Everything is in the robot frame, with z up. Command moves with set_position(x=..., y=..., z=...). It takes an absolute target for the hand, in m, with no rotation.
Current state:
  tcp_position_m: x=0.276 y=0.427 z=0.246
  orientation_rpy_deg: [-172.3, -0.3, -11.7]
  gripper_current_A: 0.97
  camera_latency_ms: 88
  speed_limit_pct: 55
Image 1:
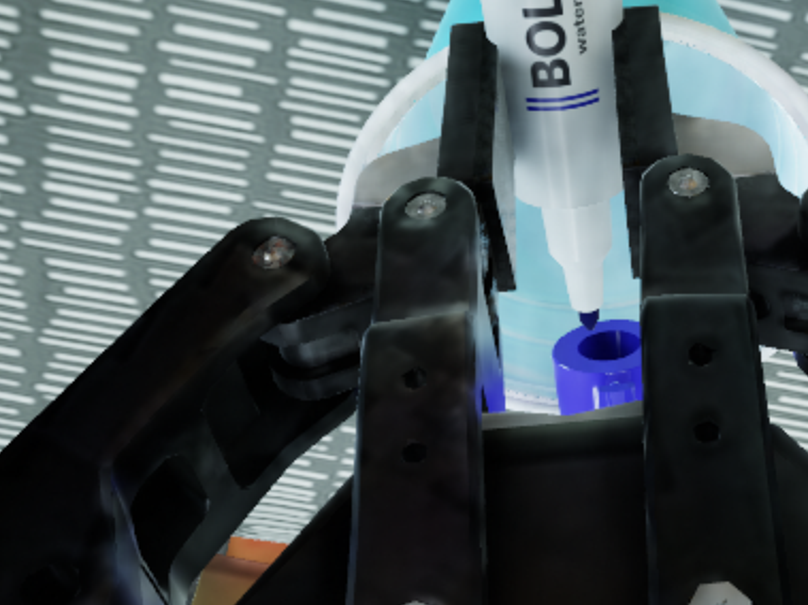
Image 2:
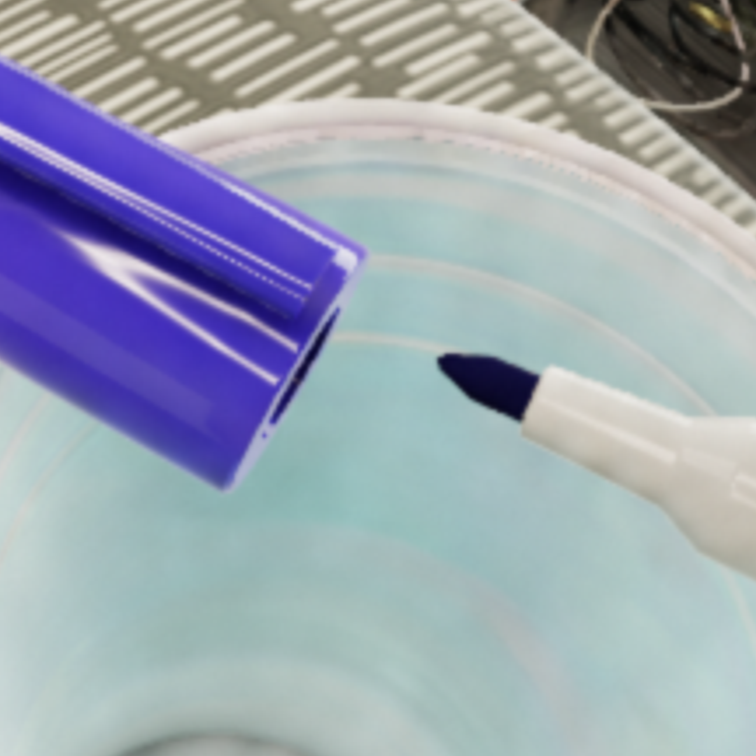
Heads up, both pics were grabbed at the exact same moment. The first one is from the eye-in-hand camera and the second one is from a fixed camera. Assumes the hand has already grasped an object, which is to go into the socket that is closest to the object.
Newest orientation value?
[-172.3, -0.3, -11.7]

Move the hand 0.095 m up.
set_position(x=0.276, y=0.427, z=0.341)
